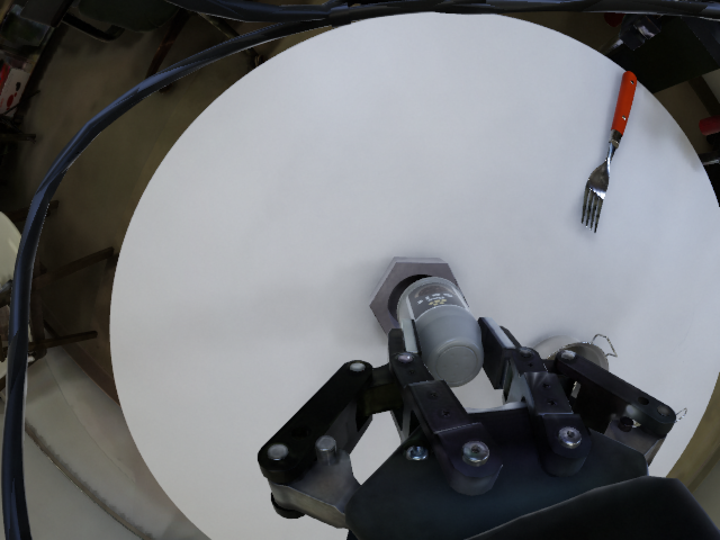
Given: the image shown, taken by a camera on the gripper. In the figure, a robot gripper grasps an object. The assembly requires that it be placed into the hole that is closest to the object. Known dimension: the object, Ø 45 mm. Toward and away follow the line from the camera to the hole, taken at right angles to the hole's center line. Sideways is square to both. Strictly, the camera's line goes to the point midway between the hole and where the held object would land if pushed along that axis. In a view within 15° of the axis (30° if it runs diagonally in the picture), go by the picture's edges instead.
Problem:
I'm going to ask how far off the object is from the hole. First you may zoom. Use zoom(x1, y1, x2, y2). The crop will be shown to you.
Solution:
zoom(350, 190, 540, 380)
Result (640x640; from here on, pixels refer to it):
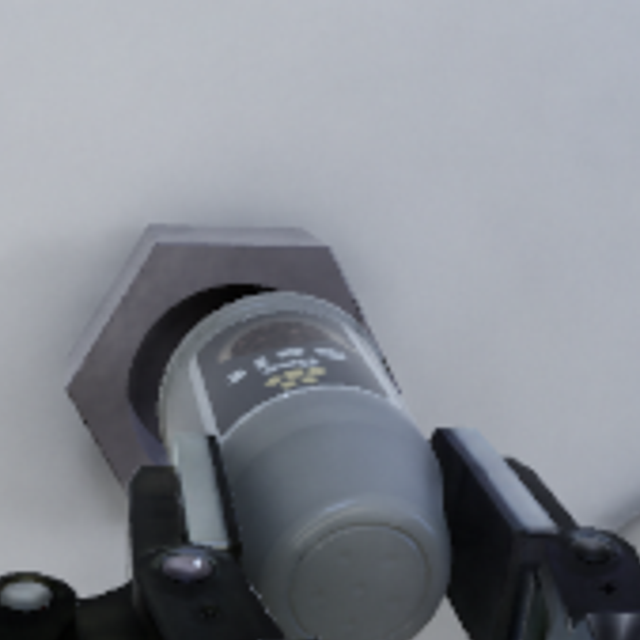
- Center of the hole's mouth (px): (237, 392)
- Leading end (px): (273, 403)
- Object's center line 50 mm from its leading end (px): (326, 518)
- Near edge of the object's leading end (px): (222, 304)
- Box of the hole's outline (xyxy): [126, 283, 344, 495]
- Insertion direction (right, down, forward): [0.05, -0.17, 0.98]
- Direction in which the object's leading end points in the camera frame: [0.04, -0.23, 0.97]
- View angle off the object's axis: 23°

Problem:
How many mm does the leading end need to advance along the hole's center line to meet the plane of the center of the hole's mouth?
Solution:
Unclear at this size: roughly 11 to 37 mm. A closer look would help.
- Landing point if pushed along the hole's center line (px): (248, 360)
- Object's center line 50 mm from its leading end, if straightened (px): (326, 497)

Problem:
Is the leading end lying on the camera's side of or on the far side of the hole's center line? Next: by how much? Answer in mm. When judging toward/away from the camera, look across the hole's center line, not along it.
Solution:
Camera's side, 5.5 mm

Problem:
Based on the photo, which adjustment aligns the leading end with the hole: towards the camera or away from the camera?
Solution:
Away

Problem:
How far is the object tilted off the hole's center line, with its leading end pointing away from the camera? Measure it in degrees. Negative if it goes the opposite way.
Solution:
-4
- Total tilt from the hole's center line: 4°
